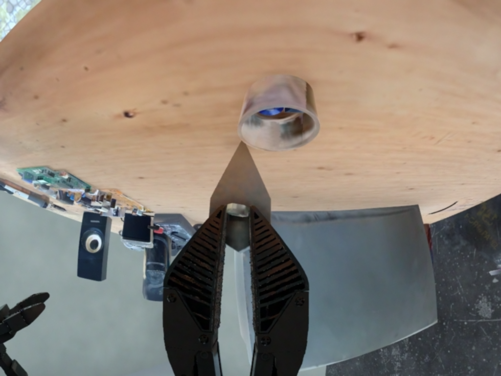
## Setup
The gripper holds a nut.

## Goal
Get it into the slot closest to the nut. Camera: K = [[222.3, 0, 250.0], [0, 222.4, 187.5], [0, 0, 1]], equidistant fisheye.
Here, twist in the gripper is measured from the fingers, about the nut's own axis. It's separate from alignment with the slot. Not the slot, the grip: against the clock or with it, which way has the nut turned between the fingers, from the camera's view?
with

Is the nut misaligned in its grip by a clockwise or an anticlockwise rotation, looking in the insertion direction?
Clockwise

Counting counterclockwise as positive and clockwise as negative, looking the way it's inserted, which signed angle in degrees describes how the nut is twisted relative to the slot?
-8°
